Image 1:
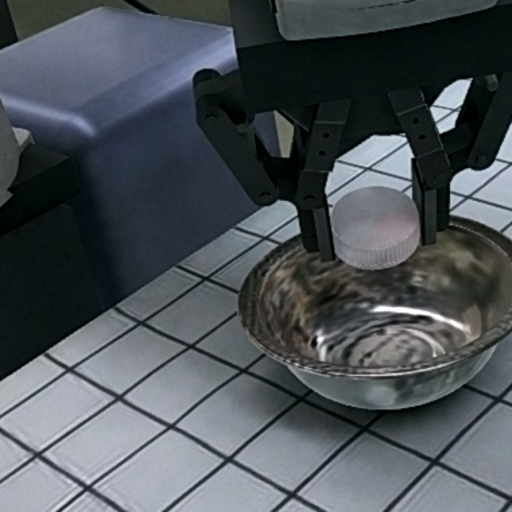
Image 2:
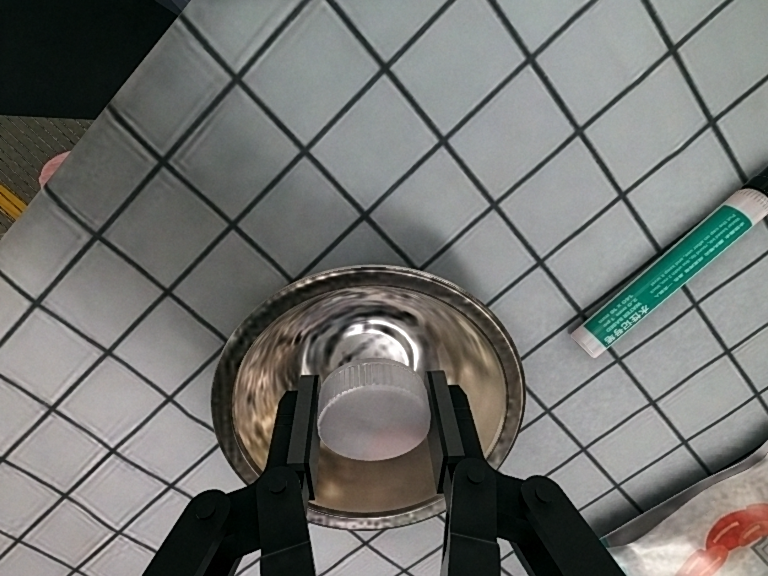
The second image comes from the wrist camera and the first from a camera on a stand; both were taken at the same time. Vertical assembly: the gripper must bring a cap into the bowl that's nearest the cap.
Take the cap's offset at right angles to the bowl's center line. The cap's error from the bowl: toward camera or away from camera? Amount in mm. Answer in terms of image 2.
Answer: Toward camera, 18.0 mm.
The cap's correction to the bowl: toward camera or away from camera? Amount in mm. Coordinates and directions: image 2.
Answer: Away from camera, 18.0 mm.
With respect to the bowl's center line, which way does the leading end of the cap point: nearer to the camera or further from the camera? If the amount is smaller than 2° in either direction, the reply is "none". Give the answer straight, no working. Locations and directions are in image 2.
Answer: Nearer
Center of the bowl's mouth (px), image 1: (385, 282)
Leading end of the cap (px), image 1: (375, 238)
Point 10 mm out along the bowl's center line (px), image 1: (383, 263)
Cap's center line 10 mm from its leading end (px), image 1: (373, 222)
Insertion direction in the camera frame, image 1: [0.12, 0.82, 0.55]
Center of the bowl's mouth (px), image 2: (373, 413)
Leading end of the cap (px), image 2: (372, 396)
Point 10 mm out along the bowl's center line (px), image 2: (374, 429)
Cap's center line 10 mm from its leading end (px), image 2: (373, 417)
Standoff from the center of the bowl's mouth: 13.0 mm
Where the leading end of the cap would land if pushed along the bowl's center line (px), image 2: (371, 377)
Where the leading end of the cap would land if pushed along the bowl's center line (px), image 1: (377, 261)
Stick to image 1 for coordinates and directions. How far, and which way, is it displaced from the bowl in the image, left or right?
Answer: 2.3 mm left
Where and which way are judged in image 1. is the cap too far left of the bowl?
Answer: yes
